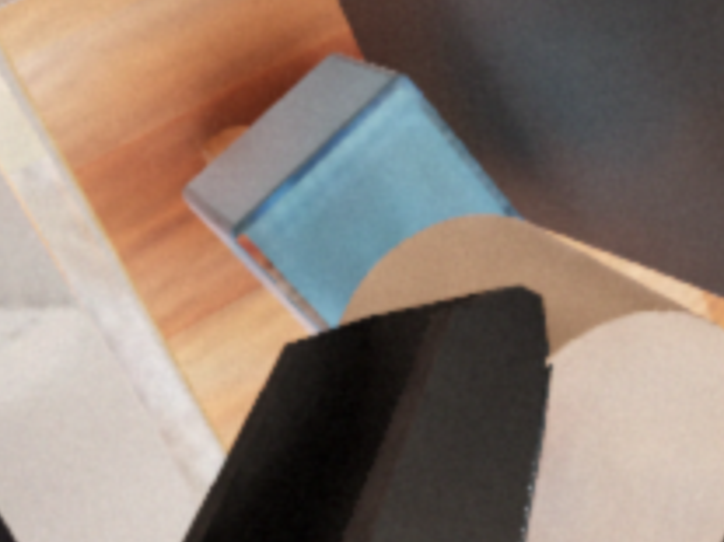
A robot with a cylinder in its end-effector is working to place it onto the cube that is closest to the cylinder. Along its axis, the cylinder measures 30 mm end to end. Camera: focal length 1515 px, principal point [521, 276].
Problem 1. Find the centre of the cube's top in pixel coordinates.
[392, 237]

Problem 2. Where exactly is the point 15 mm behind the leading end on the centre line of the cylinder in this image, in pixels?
[541, 412]

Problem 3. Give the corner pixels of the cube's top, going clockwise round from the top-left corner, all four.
[227, 234], [404, 69], [541, 238], [379, 396]

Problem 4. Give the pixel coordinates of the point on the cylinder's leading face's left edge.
[326, 380]

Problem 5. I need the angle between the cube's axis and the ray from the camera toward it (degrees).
23.9

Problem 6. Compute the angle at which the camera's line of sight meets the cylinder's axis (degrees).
34.9

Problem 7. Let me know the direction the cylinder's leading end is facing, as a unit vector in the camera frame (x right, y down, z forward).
[-0.49, -0.30, 0.82]

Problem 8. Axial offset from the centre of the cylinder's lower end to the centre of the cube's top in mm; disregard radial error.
46.1 mm

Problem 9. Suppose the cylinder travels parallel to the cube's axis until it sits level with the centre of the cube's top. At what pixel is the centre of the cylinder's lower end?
[321, 253]

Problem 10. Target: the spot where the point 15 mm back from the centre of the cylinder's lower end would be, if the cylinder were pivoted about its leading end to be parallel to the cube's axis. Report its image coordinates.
[529, 403]

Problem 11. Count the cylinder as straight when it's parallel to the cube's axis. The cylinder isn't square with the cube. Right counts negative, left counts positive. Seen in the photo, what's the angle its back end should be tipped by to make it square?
4.5°

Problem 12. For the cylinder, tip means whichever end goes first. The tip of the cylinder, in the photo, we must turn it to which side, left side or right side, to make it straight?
right

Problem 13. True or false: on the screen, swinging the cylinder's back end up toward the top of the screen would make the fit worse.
False

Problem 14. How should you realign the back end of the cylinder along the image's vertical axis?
Tilt it up

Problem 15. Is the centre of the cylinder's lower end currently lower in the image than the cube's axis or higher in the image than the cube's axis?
lower
